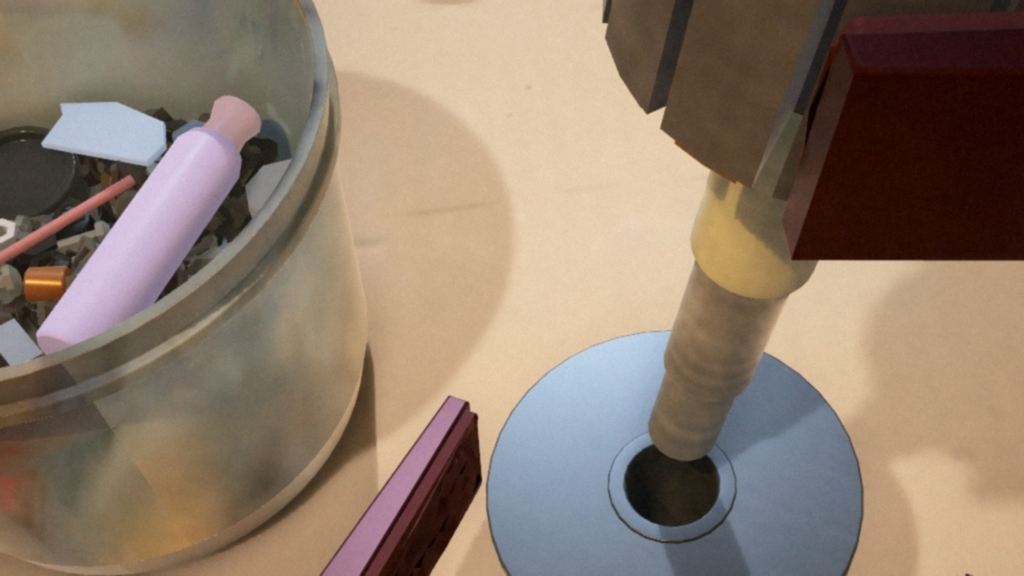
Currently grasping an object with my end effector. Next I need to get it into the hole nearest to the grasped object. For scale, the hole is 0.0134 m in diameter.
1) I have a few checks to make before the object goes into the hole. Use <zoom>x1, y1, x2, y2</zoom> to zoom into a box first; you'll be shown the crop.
<zoom>540, 260, 830, 550</zoom>
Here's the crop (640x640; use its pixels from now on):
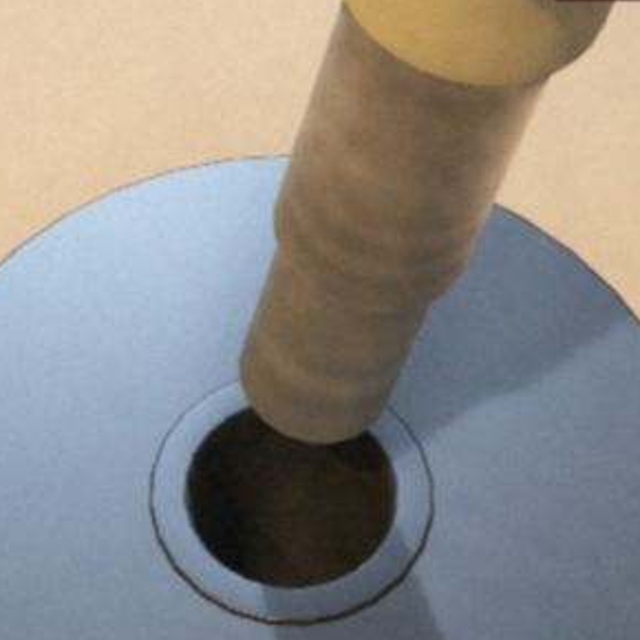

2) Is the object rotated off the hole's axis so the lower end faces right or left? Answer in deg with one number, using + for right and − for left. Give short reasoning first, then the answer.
Lower end at [311, 382]
30 mm back along its center line: [410, 126]
If it were straight, that would be at [311, 121]
The difference has a component of 99.3 px right
At about 17.67 px/mm, that's 99.3 / 17.67 = 5.6 mm
Its back end leans asin(5.6 / 30) = 11° that way, so its lower end points left
So: -11

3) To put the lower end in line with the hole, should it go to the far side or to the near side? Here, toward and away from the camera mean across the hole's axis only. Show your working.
Lower end at [311, 382], hole at [290, 492]
Gap along the axis ≈ 8.9 mm
Pushed straight in, it lands at [311, 448]
Its miss has a component of 44.8 px to the far side
Scale that way ≈ 13.28 px/mm
Offset = 44.8 / 13.28 = 3.4 mm
So: near side

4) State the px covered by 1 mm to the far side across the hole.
13.4

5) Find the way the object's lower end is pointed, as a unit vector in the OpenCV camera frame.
[-0.09, 0.57, 0.82]
